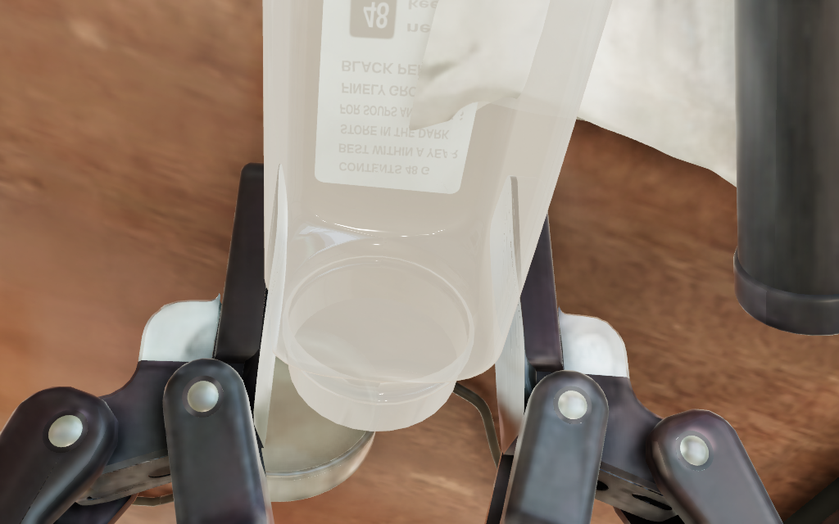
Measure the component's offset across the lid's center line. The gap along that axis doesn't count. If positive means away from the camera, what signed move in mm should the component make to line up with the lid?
+4 mm
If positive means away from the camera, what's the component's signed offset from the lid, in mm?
-4 mm
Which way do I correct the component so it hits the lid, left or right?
left
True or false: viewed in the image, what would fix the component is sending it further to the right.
False
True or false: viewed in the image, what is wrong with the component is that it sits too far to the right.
True
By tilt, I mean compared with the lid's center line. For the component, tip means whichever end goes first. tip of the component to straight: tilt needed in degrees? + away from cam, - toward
-4°
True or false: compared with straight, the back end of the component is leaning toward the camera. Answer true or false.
true
